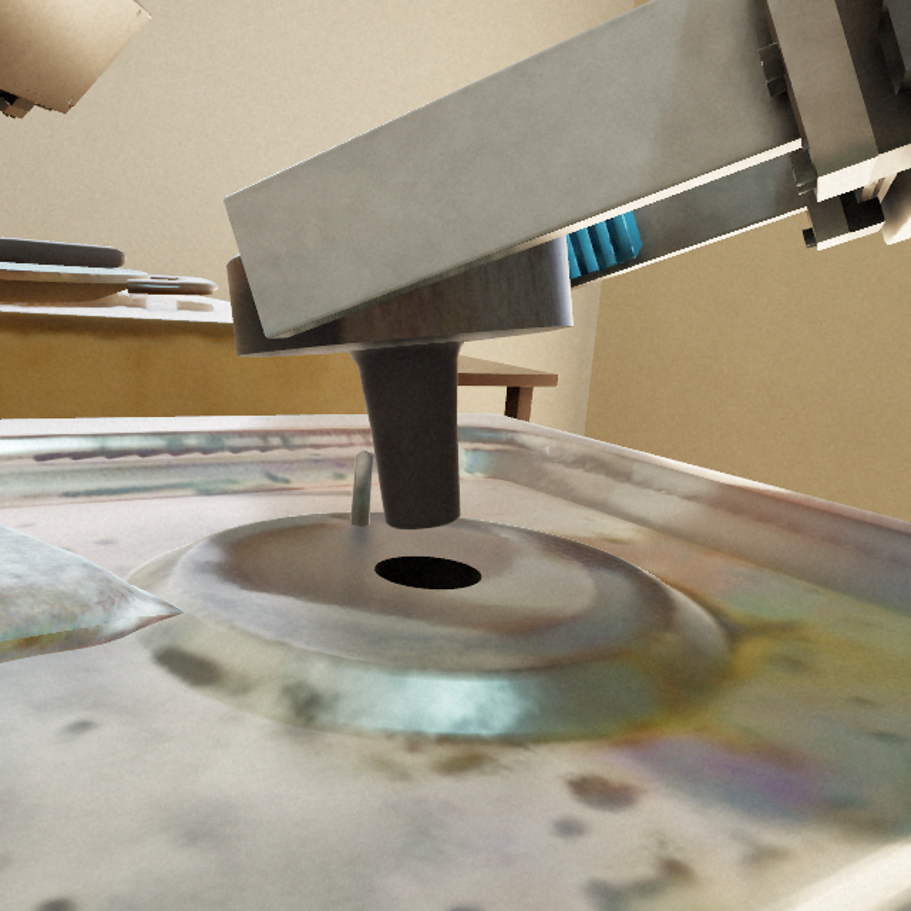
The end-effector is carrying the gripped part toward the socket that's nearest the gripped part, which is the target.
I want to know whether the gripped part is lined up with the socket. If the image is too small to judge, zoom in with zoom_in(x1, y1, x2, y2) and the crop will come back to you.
zoom_in(100, 270, 590, 760)
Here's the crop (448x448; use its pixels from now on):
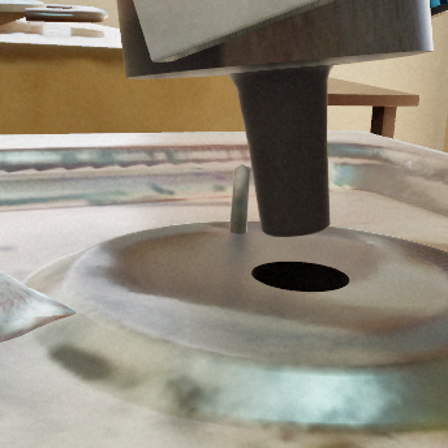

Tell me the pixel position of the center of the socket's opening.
(300, 276)

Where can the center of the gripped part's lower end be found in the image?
(296, 230)

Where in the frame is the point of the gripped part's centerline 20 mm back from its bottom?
(287, 137)

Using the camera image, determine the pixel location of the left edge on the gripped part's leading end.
(261, 233)

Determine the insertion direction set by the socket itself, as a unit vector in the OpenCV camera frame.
[-0.09, 0.98, 0.18]

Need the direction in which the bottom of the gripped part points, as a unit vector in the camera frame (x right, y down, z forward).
[0.09, 0.99, 0.11]

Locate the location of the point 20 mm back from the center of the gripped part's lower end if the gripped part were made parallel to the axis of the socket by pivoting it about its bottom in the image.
(304, 137)

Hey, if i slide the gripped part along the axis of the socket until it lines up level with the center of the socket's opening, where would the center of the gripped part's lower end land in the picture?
(292, 277)

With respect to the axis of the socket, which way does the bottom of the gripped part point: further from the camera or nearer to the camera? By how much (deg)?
nearer, 5°
